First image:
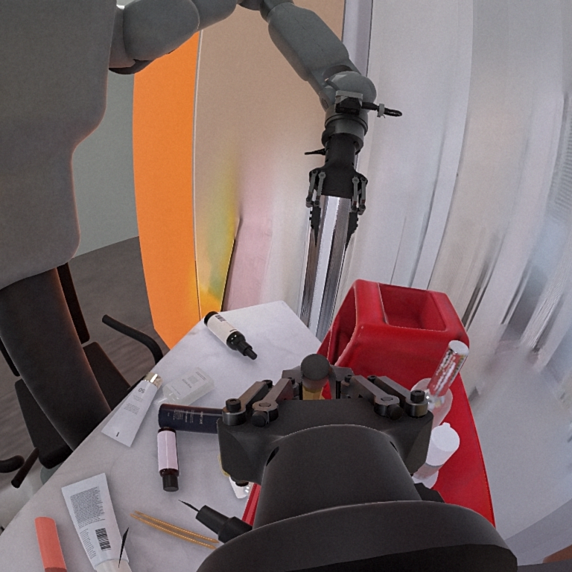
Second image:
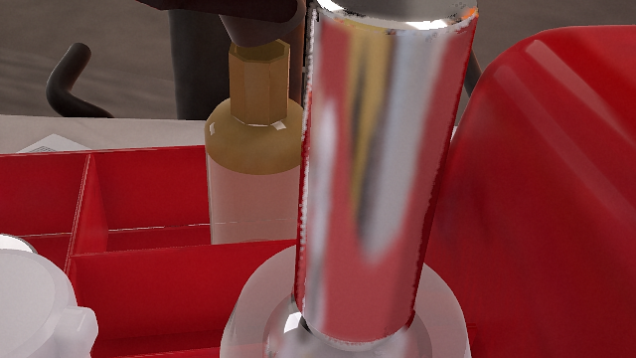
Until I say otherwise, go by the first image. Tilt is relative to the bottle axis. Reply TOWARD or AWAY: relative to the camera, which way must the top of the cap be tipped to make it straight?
AWAY
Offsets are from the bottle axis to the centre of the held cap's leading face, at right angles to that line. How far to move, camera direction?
3 mm toward the camera.
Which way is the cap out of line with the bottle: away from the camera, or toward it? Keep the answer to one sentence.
It is out of line away from the camera.
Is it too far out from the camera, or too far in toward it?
Too far out from the camera, 3 mm.
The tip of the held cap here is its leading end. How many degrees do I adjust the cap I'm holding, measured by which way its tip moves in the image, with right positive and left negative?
-2°
